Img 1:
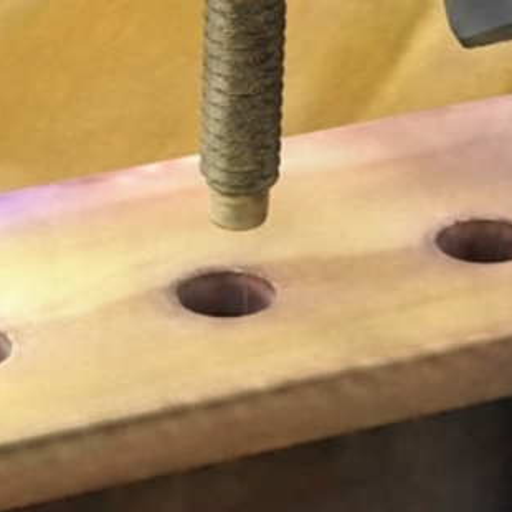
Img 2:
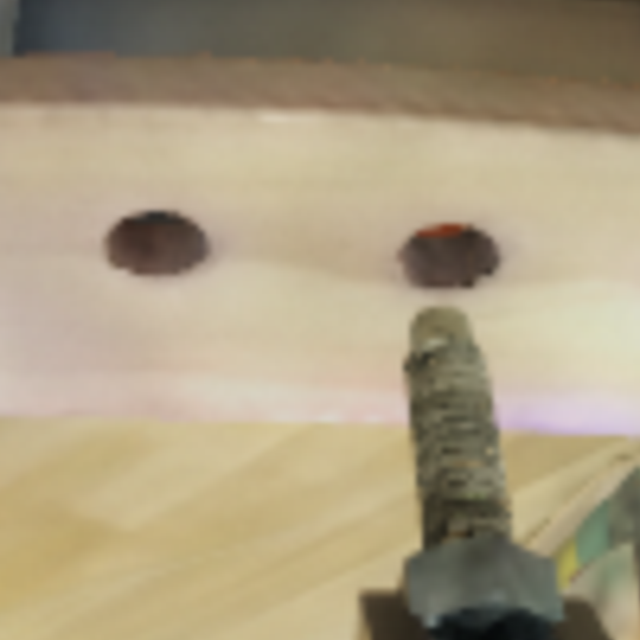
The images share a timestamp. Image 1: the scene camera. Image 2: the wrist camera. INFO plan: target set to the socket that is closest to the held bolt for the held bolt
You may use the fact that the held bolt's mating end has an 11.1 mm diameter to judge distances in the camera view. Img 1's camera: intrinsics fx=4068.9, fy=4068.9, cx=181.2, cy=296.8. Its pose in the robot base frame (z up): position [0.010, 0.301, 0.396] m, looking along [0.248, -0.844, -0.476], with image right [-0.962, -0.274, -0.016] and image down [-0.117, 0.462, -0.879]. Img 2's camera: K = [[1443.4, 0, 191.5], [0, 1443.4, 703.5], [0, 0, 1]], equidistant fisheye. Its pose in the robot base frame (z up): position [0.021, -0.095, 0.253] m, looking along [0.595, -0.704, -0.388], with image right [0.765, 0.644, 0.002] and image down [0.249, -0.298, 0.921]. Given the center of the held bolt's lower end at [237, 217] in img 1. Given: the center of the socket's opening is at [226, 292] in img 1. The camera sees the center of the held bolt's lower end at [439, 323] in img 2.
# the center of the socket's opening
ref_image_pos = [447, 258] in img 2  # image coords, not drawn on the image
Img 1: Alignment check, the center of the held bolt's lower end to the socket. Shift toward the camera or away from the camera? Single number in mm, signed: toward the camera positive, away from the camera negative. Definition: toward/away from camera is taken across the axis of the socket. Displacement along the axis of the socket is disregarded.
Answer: +1.5

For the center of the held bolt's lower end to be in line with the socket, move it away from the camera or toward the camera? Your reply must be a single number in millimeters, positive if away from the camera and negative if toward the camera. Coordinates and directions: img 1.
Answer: -1.5

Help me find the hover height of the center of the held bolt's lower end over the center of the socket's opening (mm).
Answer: 11.2

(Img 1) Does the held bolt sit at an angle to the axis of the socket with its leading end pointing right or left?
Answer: Left

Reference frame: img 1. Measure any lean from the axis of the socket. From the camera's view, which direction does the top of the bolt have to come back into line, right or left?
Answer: Left

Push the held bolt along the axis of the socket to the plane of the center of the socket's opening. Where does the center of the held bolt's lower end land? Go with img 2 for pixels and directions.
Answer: [431, 261]

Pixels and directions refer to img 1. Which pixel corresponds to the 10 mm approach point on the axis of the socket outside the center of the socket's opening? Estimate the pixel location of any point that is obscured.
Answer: [226, 230]

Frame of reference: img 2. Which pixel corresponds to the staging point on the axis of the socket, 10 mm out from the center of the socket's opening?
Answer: [455, 314]

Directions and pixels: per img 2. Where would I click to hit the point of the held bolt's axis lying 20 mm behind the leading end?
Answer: [454, 437]

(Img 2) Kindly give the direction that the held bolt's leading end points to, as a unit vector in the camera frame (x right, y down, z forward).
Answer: [0.00, -0.88, 0.47]

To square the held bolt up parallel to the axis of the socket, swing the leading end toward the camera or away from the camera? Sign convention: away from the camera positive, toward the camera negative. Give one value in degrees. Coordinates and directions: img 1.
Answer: -5

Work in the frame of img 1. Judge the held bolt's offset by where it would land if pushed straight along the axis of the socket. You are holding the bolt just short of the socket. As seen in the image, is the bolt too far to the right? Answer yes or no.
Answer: Yes

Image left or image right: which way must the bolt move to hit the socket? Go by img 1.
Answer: Image left

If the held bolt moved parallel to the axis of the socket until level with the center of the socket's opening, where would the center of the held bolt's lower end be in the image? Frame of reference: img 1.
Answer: [238, 287]

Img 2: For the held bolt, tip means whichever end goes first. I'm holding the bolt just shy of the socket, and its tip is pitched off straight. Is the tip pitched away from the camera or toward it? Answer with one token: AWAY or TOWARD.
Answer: AWAY

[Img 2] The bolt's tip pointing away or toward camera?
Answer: away
